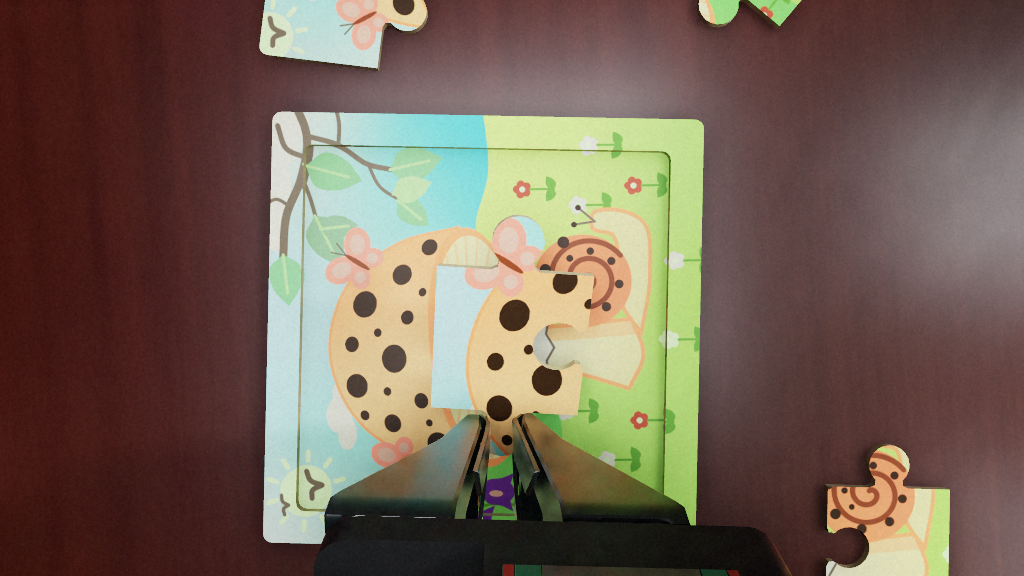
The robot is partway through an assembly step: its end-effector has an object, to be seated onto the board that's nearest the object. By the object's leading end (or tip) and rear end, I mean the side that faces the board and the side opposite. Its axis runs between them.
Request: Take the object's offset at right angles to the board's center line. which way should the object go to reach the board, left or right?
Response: left
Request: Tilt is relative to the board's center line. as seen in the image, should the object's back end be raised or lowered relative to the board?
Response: it should be raised.
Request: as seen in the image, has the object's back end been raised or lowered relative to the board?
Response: it's been lowered.
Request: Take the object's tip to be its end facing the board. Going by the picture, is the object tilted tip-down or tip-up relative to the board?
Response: tip-up
